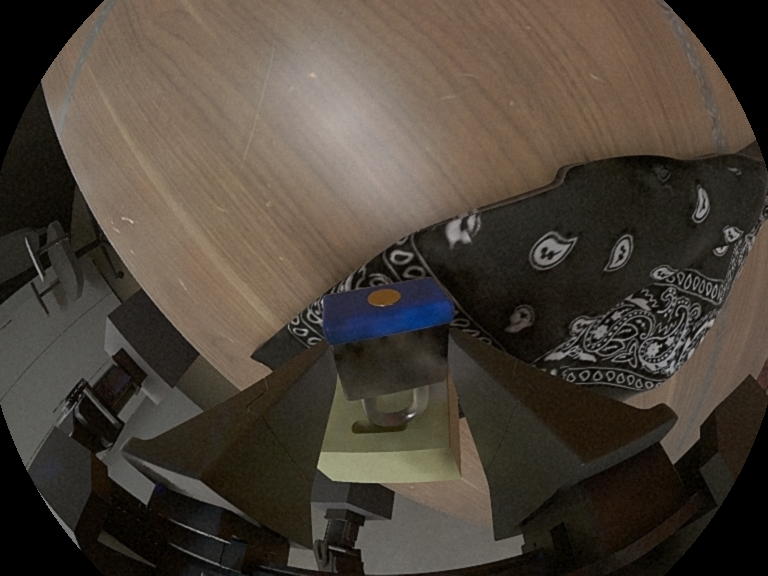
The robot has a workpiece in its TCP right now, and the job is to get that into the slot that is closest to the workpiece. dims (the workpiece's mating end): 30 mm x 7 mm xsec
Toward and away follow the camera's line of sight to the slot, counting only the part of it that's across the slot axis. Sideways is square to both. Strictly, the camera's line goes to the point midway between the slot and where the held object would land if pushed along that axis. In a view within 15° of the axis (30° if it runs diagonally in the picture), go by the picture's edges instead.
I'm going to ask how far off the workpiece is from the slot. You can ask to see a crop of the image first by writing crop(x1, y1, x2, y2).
crop(220, 310, 460, 550)
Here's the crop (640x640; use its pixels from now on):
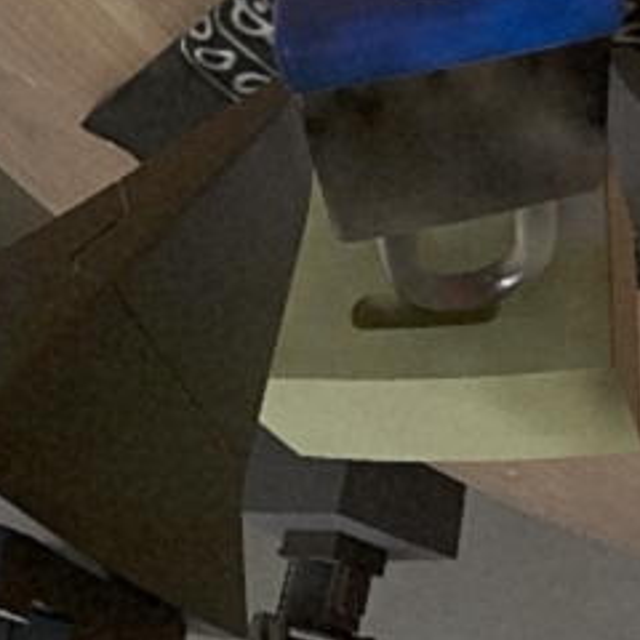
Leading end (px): [474, 300]
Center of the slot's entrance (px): [424, 309]
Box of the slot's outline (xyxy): [350, 285, 503, 330]
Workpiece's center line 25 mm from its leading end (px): [465, 213]
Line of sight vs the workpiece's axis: 35 degrees
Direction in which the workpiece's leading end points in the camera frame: [0.10, 0.88, 0.46]
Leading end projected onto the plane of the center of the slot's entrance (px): [483, 316]
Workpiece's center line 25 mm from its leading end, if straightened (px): [429, 219]

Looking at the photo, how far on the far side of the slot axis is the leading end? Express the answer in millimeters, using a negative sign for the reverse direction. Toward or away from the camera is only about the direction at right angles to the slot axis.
-8.9

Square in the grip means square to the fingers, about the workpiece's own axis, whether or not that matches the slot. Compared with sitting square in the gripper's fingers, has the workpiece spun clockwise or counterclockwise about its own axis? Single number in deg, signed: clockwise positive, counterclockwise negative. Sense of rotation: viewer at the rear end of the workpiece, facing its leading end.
-10

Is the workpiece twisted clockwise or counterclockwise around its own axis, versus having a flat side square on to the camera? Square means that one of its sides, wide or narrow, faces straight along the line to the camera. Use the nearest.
Counterclockwise

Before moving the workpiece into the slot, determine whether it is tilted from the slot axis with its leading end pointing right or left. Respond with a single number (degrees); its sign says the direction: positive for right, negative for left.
-12

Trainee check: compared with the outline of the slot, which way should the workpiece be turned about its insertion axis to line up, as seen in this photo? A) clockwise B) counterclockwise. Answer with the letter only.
A
